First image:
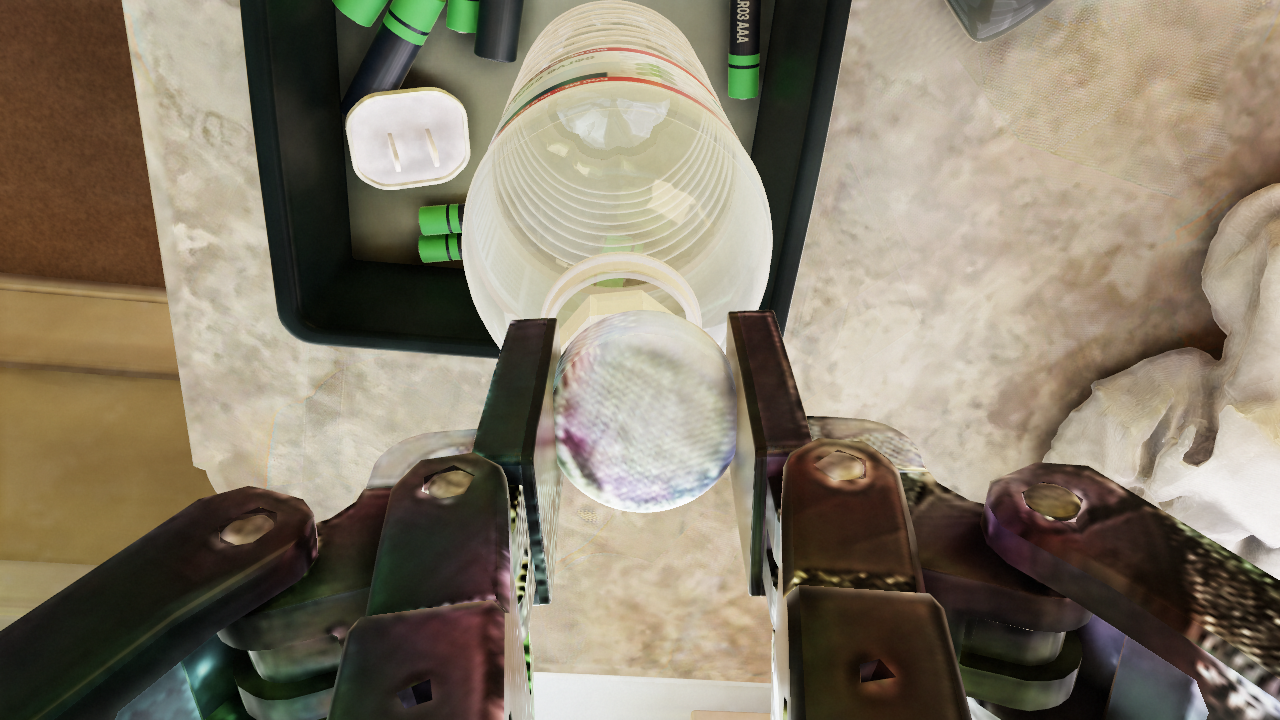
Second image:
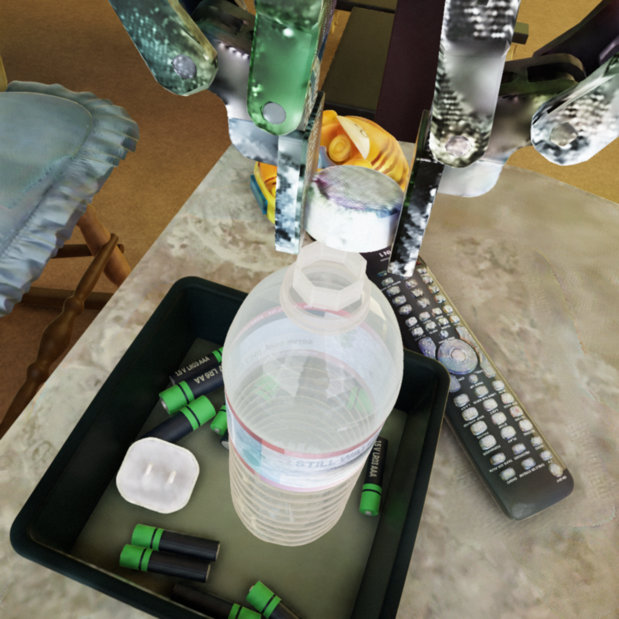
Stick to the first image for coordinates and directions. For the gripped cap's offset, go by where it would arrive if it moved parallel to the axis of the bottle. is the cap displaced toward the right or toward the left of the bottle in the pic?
toward the right
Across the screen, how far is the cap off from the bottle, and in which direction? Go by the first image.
2.9 mm to the right
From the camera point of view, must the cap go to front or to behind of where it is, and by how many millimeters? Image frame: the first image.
To behind, 3.4 mm
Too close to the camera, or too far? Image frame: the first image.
Too close.
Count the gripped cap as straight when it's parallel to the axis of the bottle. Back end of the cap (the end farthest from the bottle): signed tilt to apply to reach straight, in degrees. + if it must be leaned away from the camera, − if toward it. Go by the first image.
11°
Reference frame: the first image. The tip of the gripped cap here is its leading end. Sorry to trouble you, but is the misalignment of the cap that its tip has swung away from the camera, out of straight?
Yes
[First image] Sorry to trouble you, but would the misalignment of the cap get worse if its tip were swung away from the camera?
Yes
